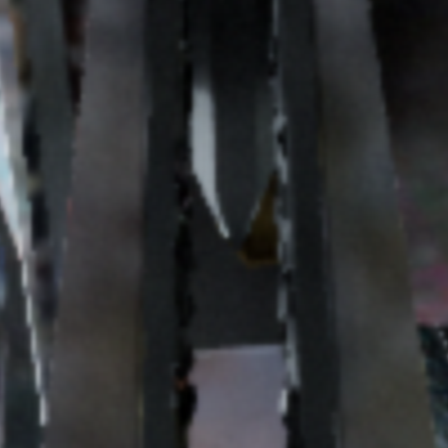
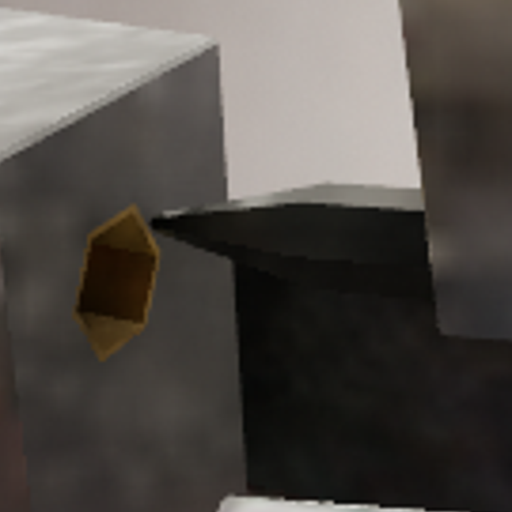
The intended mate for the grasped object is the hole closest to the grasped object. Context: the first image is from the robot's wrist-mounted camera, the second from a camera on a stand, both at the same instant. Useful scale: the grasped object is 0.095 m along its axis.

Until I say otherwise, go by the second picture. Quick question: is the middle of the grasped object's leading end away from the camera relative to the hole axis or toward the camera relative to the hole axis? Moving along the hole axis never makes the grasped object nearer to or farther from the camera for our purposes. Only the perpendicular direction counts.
away
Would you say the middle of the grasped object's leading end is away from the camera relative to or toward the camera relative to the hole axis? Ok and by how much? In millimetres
away, 1.7 mm
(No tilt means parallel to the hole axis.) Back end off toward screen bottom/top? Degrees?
Toward screen top, 5°
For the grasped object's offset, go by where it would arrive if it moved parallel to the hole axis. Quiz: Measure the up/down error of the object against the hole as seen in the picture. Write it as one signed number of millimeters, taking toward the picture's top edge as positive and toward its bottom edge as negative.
+4.8 mm
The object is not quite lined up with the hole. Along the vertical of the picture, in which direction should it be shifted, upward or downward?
Downward
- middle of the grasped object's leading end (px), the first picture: [236, 246]
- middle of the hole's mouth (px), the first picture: [271, 219]
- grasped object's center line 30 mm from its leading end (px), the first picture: [231, 65]
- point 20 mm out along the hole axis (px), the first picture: [272, 87]
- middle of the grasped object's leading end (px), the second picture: [152, 222]
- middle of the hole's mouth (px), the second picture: [118, 282]
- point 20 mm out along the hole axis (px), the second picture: [363, 330]
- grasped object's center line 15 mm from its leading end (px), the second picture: [332, 236]
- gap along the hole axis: 0.8 mm
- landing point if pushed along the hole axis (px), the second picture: [143, 221]
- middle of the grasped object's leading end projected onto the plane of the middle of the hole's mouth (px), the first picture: [236, 251]
